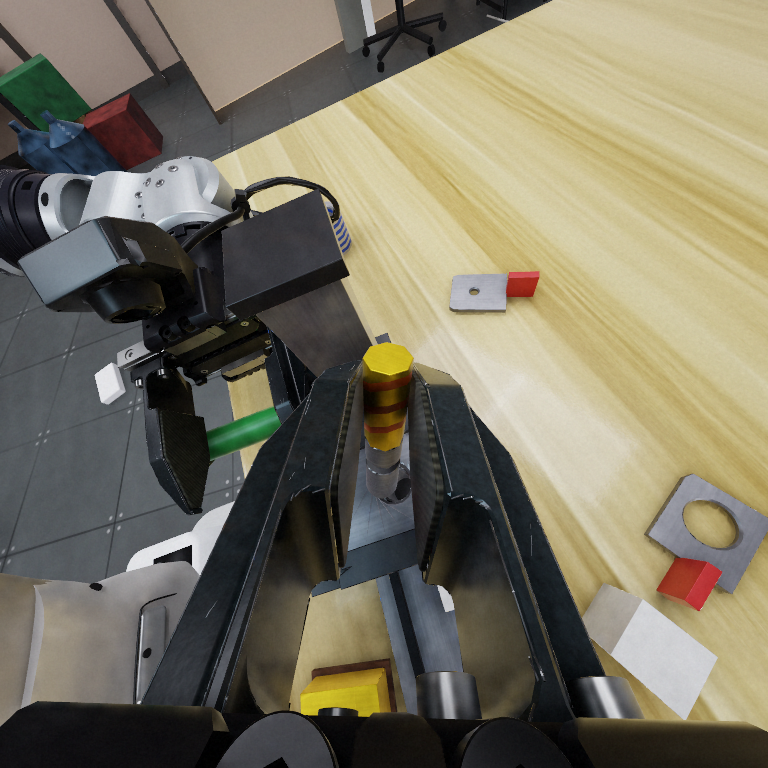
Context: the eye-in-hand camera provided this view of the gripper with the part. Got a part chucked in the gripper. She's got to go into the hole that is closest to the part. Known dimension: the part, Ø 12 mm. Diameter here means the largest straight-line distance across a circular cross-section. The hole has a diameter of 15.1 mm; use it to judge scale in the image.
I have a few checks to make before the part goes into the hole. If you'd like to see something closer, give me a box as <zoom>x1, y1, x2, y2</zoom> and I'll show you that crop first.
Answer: <zoom>320, 410, 440, 530</zoom>
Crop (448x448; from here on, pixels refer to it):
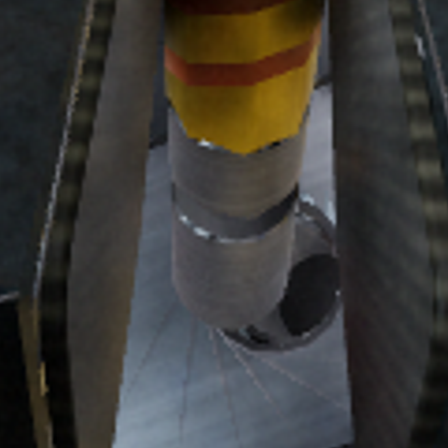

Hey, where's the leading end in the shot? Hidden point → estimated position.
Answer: [229, 284]

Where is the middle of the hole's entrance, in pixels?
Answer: [272, 272]

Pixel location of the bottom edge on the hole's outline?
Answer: [273, 351]

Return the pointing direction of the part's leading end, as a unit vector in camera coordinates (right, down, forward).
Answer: [-0.03, 0.71, 0.71]

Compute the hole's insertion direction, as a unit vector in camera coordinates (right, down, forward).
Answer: [0.22, 0.41, 0.89]

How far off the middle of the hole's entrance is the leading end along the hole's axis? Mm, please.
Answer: Unclear when looking along the axis: probably 1 to 15 mm. A look from the side would settle it.

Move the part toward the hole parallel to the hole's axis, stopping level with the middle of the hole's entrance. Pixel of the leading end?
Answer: [246, 291]

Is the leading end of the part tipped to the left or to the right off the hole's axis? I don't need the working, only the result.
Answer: left

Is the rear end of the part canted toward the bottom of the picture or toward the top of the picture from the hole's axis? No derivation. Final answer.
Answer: up

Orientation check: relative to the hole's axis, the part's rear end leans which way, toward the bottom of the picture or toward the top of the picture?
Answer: up

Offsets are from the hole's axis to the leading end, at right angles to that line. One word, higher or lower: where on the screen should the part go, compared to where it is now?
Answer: higher
